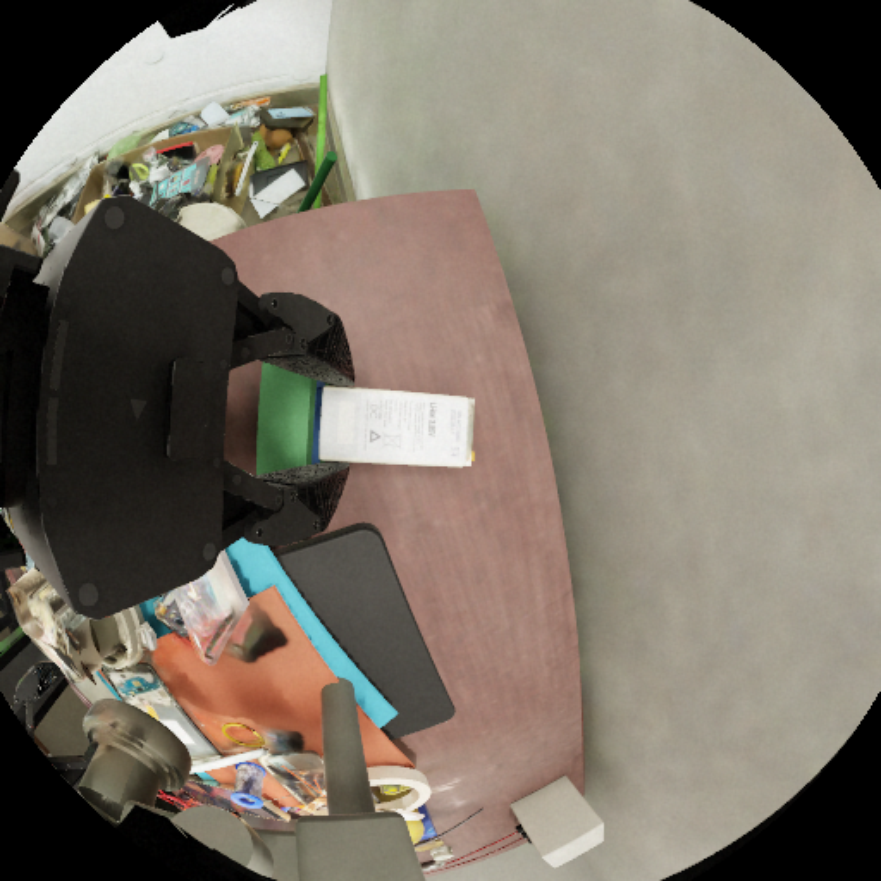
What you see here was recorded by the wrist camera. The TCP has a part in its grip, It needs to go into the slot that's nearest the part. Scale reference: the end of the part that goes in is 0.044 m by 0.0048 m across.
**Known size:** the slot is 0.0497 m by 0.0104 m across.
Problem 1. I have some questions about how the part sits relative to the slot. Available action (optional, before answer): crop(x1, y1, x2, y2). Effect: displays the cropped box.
crop(270, 260, 560, 550)
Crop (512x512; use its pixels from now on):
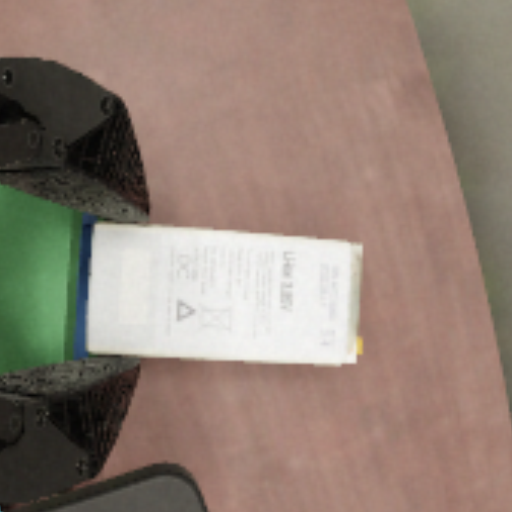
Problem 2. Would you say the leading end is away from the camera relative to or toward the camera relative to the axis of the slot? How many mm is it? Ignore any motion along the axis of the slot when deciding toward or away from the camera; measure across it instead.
Can't tell exactly from this view: somewhere between 12.0 mm toward and 1.0 mm toward. I'd look again from closer, or from another side.
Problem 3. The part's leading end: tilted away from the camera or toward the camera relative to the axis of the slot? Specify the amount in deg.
Toward, 19 deg
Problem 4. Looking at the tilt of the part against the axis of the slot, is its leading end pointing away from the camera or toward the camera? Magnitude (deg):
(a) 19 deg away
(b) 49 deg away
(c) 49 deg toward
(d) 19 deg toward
d
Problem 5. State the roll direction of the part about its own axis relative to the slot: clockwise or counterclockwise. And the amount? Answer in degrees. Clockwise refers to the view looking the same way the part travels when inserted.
Clockwise, 4 deg
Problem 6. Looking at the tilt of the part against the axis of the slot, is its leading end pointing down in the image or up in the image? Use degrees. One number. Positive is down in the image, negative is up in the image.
1
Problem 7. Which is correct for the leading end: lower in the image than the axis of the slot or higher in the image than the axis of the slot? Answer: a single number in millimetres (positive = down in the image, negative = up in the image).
-2.9
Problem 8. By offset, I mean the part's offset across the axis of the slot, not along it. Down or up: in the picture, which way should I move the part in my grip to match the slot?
down
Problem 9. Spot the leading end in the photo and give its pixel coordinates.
(88, 286)
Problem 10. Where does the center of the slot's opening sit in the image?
(84, 294)
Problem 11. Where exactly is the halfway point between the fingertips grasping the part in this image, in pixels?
(134, 289)
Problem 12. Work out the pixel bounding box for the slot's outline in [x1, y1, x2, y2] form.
[74, 222, 95, 367]
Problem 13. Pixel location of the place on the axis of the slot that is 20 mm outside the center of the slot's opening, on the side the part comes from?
(137, 299)
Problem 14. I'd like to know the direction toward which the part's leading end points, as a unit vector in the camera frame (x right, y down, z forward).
[-0.97, -0.06, -0.25]
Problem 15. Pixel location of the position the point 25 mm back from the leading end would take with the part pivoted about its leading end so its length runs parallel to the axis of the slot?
(159, 292)
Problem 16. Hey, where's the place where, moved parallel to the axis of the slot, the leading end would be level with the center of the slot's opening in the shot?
(75, 285)
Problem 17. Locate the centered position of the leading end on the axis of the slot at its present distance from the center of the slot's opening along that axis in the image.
(97, 295)
